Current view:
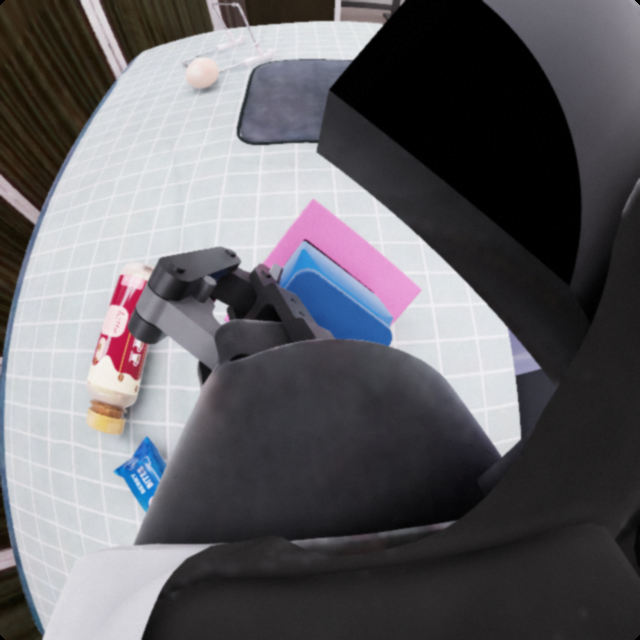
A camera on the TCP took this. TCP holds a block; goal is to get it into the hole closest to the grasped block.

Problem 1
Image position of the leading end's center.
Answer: [313, 306]
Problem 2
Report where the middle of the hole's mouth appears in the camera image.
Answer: [313, 301]
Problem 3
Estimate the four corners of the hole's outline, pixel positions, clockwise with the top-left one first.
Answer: [304, 238], [375, 293], [320, 357], [250, 310]
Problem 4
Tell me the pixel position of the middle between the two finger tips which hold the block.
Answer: [314, 312]
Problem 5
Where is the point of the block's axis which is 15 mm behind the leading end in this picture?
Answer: [313, 314]
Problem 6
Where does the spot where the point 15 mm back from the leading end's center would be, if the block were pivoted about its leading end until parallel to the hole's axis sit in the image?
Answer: [314, 314]
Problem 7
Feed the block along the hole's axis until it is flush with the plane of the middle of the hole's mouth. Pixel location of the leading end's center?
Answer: [311, 296]
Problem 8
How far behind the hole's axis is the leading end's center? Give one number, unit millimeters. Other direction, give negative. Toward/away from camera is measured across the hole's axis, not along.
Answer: -4.0
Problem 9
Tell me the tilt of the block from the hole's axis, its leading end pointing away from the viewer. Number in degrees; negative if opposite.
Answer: 0
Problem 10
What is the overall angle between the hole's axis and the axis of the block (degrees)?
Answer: 1
